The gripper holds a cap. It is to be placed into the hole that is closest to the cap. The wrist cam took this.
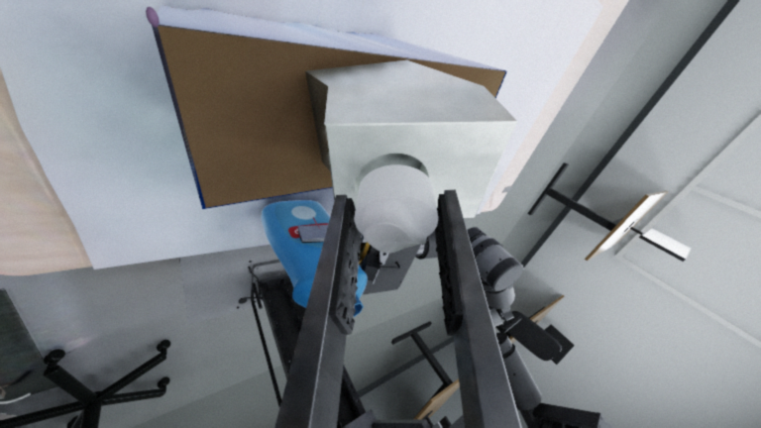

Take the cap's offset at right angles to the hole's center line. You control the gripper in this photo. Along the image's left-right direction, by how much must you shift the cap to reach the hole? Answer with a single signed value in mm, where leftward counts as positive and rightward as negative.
+1.0 mm
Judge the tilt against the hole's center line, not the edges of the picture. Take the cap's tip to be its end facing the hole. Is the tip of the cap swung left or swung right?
It's swung right.
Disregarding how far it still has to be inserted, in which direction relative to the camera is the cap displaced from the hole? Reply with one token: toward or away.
toward
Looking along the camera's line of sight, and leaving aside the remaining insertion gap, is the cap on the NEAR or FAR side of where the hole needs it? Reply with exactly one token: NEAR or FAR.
NEAR
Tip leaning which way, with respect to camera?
Toward the camera.
